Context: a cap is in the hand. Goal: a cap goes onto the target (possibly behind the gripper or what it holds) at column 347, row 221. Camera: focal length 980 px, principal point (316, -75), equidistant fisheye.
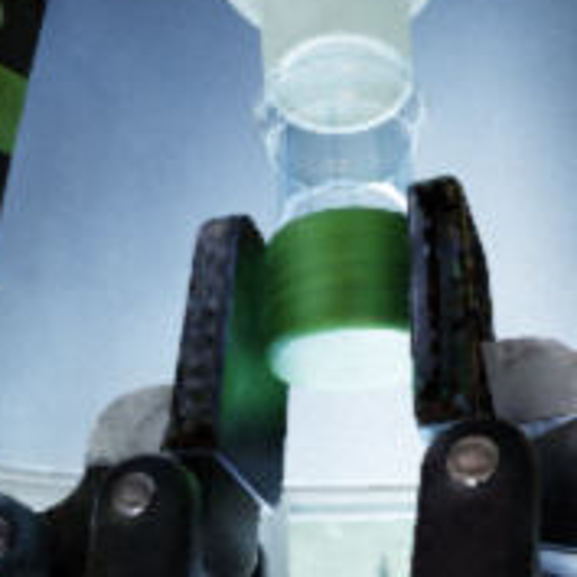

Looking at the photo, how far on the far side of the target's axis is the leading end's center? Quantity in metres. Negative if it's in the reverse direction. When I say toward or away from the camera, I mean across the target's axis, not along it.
0.002

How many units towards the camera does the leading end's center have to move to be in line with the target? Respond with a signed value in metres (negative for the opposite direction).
0.002

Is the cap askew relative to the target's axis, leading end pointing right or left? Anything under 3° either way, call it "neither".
neither

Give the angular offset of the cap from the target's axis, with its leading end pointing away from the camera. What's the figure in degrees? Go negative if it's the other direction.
-3.6
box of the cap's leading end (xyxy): [262, 203, 441, 292]
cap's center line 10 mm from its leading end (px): (353, 313)
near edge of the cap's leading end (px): (348, 203)
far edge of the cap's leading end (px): (354, 292)
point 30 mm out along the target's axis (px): (358, 410)
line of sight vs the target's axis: 54.4°
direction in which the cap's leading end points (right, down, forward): [-0.01, -0.65, 0.76]
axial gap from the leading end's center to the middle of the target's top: 0.004 m
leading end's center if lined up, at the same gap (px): (348, 242)
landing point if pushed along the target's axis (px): (350, 230)
